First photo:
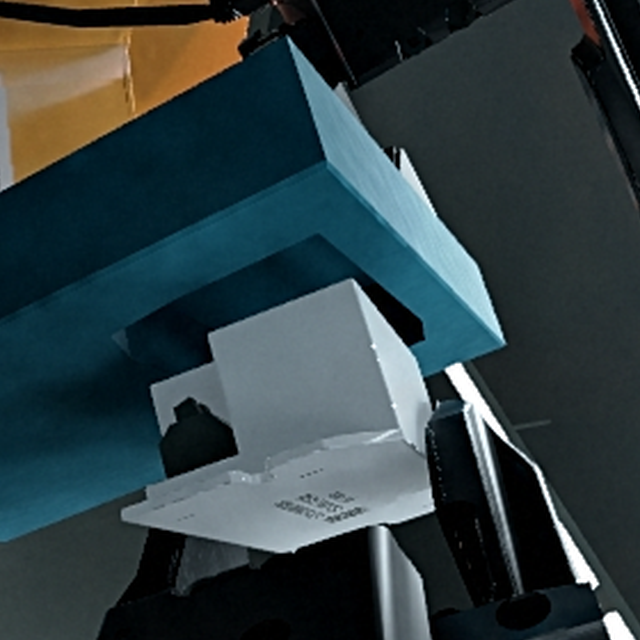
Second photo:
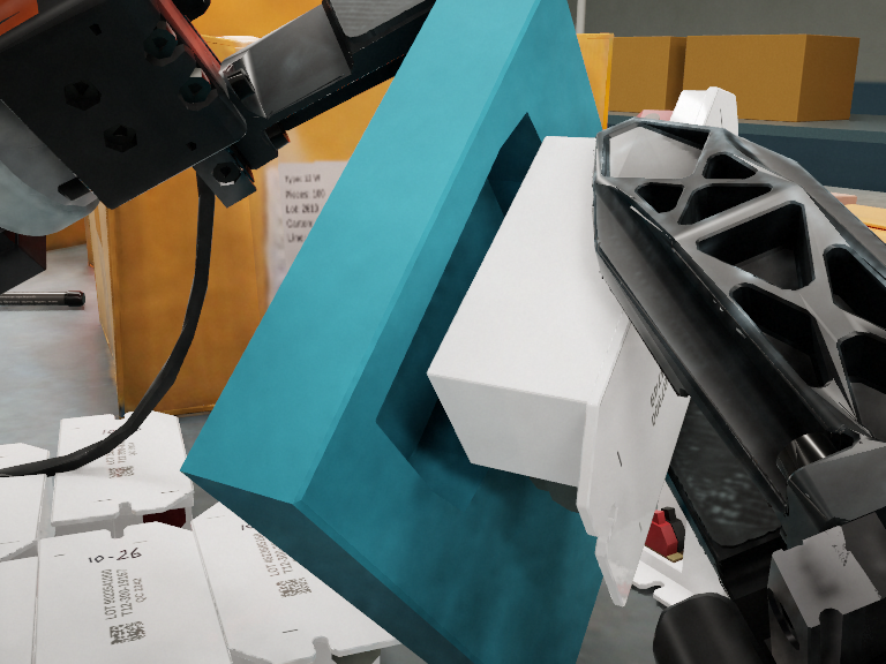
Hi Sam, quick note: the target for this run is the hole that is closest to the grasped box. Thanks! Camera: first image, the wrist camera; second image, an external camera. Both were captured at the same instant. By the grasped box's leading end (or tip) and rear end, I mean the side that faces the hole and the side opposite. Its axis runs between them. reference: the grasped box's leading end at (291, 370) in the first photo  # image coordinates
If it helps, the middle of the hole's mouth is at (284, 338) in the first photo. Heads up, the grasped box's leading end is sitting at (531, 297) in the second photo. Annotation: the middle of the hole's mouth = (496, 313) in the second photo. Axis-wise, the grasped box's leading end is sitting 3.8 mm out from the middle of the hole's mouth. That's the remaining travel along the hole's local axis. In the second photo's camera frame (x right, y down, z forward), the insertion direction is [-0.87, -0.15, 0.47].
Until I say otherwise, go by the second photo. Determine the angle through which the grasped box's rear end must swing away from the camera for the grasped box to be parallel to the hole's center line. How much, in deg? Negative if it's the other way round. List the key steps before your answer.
If it were straight, the grasped box would be seen about 67° from end-on
It's seen about 67° from end-on
Its rear end leans 67 - 67 = 0°
Answer: 0
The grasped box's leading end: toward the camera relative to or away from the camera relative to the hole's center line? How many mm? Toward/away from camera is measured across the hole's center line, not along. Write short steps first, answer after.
The second photo: leading end at (531, 297), hole at (496, 313)
The first photo: leading end at (291, 370), hole at (284, 338)
Let g be the gap along the axis, d the offset away from the second photo's camera, and s the offset downward in the second photo
s ≈ -3.5 mm
In the second photo it looks 5.5 mm out along the axis: 0.91 g + 0.42 d + 0.01 s = 5.5
In the first photo it looks -0.4 mm across the axis (right is positive): -0.64 d - 0.77 s = -0.4
Solving: g = 3.9 mm, d = 4.8 mm
Answer: away, 4.8 mm
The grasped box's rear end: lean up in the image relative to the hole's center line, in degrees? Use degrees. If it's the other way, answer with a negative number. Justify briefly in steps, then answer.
Leading end at (531, 297)
10 mm back along its center line: (586, 304)
If it were straight, that would be at (586, 305)
The difference has a component of 1.1 px up in the image
At about 6.02 px/mm, that's 1.1 / 6.02 = 0.2 mm
Its rear end leans asin(0.2 / 10) = 1° that way, so its leading end points down in the image
Answer: 1
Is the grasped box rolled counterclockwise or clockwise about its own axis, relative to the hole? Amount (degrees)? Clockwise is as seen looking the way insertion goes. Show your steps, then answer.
Across its leading end, its midline runs from (462, 450) to (588, 172)
Matched to the hole, that would run from (468, 461) to (584, 158)
So it's rolled about 6° clockwise
Answer: clockwise, 6 deg
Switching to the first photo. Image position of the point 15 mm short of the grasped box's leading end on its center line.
(314, 448)
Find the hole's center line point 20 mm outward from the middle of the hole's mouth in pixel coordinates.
(315, 445)
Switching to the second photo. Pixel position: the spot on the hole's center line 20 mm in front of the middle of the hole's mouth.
(609, 330)
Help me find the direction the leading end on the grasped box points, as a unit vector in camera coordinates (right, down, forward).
[-0.87, -0.13, 0.47]
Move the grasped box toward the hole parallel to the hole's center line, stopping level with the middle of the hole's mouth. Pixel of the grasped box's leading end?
(511, 294)
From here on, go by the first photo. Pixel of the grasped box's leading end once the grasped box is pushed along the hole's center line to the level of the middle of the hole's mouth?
(285, 350)
